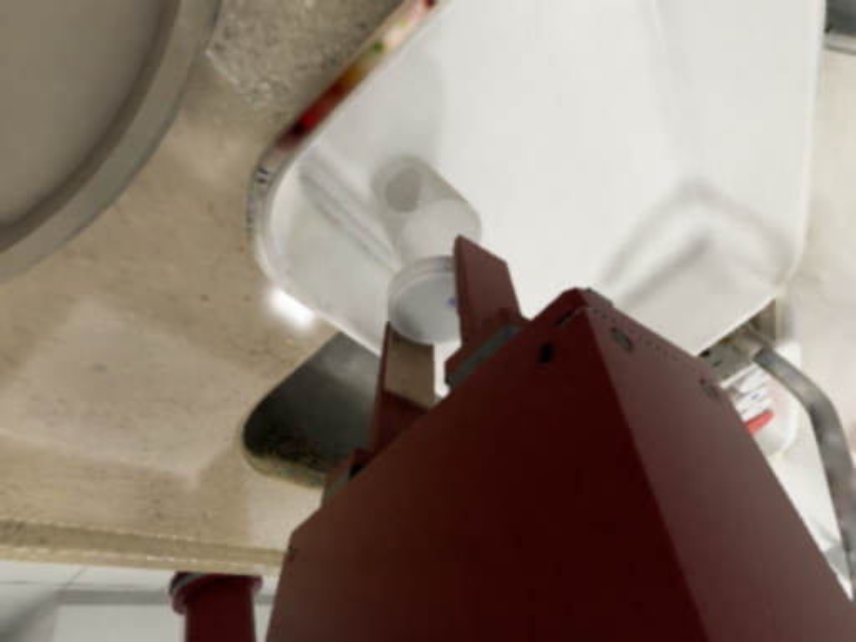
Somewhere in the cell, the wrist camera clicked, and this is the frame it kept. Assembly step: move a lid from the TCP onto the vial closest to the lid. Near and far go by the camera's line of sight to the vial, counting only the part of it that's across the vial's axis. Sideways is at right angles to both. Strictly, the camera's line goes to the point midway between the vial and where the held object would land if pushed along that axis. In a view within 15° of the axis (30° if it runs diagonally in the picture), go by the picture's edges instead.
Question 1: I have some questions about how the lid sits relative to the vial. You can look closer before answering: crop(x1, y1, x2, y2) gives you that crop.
crop(320, 150, 580, 410)
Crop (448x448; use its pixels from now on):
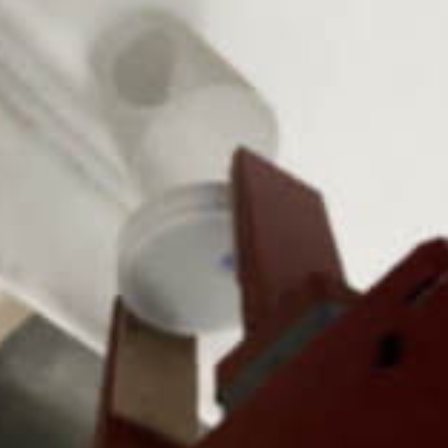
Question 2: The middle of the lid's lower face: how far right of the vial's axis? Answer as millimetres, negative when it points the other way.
-13.9
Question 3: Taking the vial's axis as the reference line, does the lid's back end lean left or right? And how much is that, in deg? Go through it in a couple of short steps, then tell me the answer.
Leading end at (203, 251)
10 mm back along its center line: (208, 281)
If it were straight, that would be at (219, 276)
The difference has a component of 11.8 px left
At about 4.25 px/mm, that's 11.8 / 4.25 = 2.8 mm
Its back end leans asin(2.8 / 10) = 16° that way, so its leading end points right
Answer: 16° left
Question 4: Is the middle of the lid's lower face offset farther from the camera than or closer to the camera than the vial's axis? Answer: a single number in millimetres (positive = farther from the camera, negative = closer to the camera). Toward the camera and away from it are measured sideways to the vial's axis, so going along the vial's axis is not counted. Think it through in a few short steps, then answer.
Leading end at (203, 251), vial at (209, 158)
Gap along the axis ≈ 17.4 mm
Pushed straight on, it lands at (179, 211)
Its miss has a component of 26.0 px farther from the camera
Scale that way ≈ 3.03 px/mm
Offset = 26.0 / 3.03 = 8.6 mm
Answer: +8.6
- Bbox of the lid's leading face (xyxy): [114, 180, 291, 311]
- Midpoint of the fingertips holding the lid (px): (211, 252)
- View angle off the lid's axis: 44°
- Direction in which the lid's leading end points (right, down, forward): [-0.08, -0.73, 0.68]
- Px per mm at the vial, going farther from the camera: 3.1
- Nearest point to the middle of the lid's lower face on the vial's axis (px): (237, 196)
